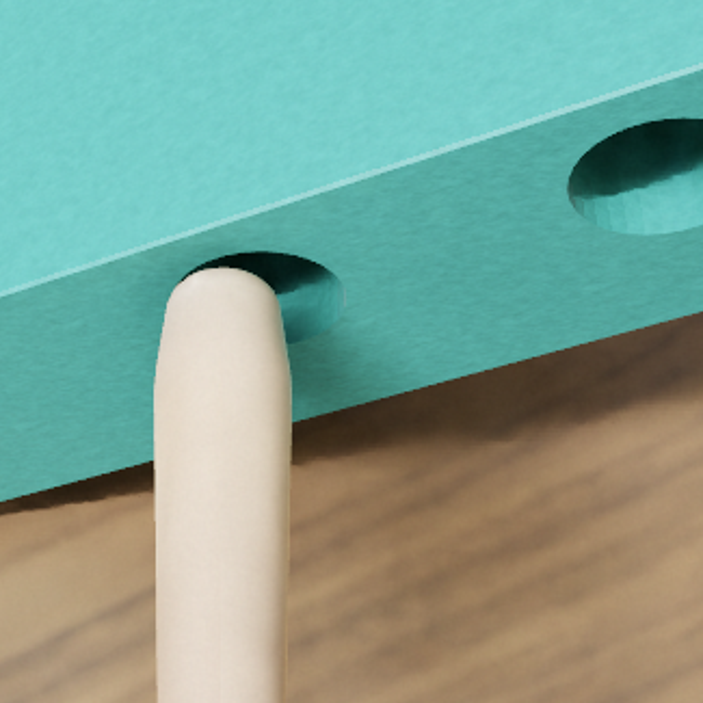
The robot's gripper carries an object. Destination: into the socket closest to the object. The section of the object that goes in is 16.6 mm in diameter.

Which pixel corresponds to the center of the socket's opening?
(259, 301)
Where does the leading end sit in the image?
(223, 290)
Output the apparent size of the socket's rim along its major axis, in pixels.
174
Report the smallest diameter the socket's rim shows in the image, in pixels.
96
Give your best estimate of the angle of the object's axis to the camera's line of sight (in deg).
53
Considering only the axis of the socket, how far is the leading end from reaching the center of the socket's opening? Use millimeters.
2 mm
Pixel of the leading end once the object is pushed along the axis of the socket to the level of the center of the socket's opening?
(223, 278)
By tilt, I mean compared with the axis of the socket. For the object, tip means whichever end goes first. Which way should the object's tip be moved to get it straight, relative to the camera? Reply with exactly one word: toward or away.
toward
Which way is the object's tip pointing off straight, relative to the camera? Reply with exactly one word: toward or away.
away
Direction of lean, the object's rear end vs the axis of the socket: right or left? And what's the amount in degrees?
0 degrees
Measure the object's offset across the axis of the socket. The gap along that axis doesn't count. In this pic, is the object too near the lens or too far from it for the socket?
Too near
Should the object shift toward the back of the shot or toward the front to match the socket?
Toward the back
